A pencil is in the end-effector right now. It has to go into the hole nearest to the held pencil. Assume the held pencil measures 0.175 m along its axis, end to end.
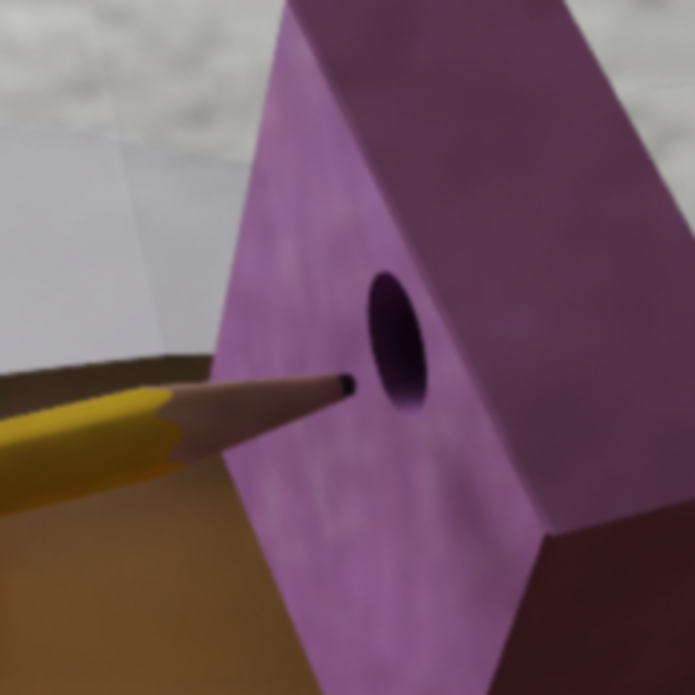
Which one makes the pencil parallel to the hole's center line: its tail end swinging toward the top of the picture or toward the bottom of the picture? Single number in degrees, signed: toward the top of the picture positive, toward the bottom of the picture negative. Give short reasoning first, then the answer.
Leading end at [356, 382]
20 mm back along its center line: [121, 440]
If it were straight, that would be at [122, 438]
The difference has a component of 2.0 px toward the bottom of the picture
At about 12.73 px/mm, that's 2.0 / 12.73 = 0.2 mm
Its tail end leans asin(0.2 / 20) = 1° that way, so its leading end points toward the top of the picture
Answer: 1
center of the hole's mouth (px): [396, 345]
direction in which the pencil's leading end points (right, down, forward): [0.91, -0.19, 0.37]
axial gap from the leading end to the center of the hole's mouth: 3.8 mm
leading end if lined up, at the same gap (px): [354, 354]
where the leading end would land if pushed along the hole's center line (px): [399, 372]
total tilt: 1°
